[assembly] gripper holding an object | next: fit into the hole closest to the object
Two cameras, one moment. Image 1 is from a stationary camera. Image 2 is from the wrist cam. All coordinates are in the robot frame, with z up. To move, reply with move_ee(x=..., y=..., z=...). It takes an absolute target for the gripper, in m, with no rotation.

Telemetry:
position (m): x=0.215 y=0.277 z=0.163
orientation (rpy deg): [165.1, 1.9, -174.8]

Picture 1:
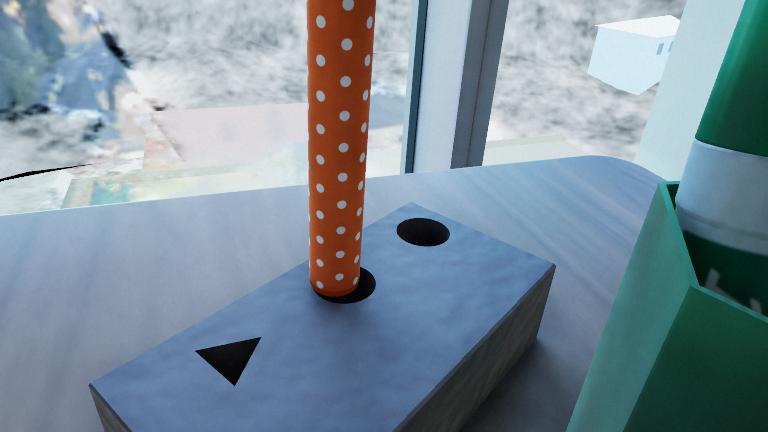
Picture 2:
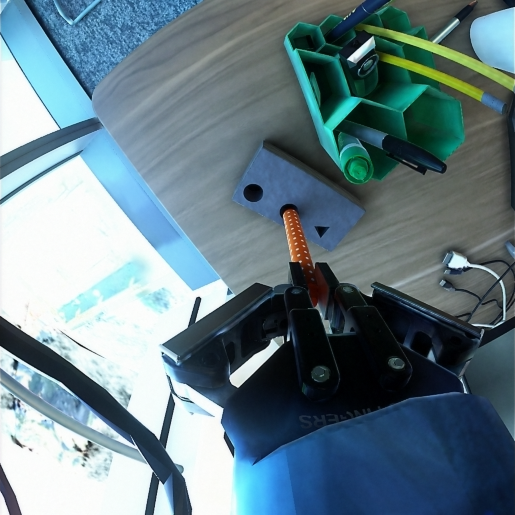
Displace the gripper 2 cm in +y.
move_ee(x=0.215, y=0.297, z=0.163)
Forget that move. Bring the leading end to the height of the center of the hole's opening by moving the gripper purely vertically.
move_ee(x=0.215, y=0.277, z=0.162)
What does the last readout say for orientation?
[165.1, 1.9, -174.8]
